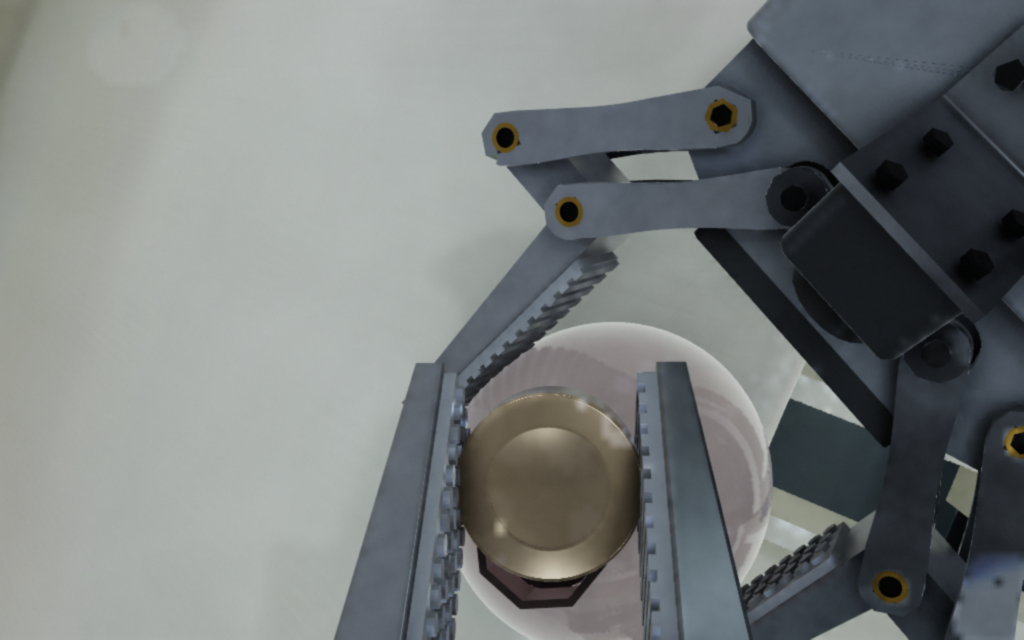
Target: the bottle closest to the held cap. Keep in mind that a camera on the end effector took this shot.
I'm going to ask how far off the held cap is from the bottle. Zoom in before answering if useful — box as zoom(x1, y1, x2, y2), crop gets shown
zoom(290, 110, 820, 640)
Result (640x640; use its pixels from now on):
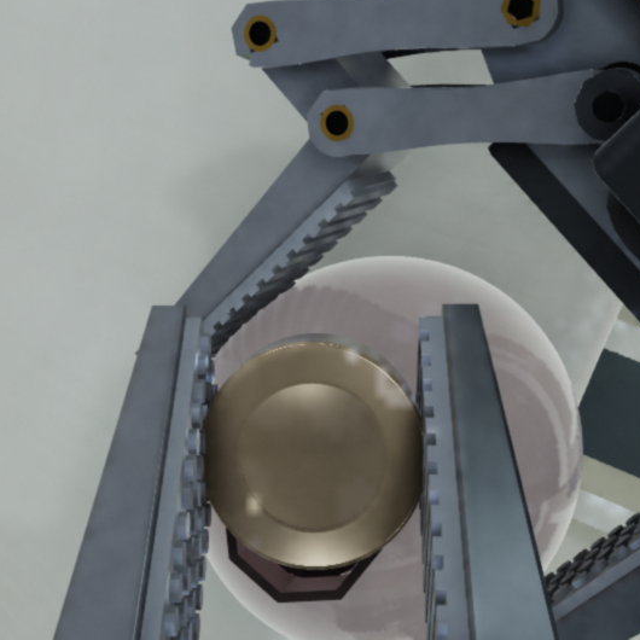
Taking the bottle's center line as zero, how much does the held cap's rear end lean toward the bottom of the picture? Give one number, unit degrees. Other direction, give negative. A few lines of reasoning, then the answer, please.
Leading end at (317, 437)
10 mm back along its center line: (314, 450)
If it were straight, that would be at (301, 447)
The difference has a component of 2.7 px toward the bottom of the picture
At about 7.7 px/mm, that's 2.7 / 7.7 = 0.4 mm
Its rear end leans asin(0.4 / 10) = 2° that way, so its leading end points toward the top of the picture
So: 2
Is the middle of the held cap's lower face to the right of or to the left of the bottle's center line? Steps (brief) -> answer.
Leading end at (317, 437), bottle at (301, 521)
Gap along the axis ≈ 2.6 mm
Pushed straight on, it lands at (321, 435)
Its miss has a component of 20.1 px right
Scale that way ≈ 6.93 px/mm
Offset = 20.1 / 6.93 = 2.9 mm
So: Right
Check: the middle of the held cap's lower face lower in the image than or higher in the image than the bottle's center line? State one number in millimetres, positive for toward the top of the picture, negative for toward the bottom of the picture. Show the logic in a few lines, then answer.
Leading end at (317, 437), bottle at (301, 521)
Gap along the axis ≈ 2.6 mm
Pushed straight on, it lands at (321, 435)
Its miss has a component of 87.0 px toward the top of the picture
Scale that way ≈ 7.12 px/mm
Offset = 87.0 / 7.12 = 12.2 mm
So: 12.2
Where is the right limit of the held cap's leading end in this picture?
(423, 438)
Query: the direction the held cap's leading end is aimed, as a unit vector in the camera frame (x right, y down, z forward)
[0.08, 0.00, 1.00]
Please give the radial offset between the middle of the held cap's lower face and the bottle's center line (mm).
12.6 mm
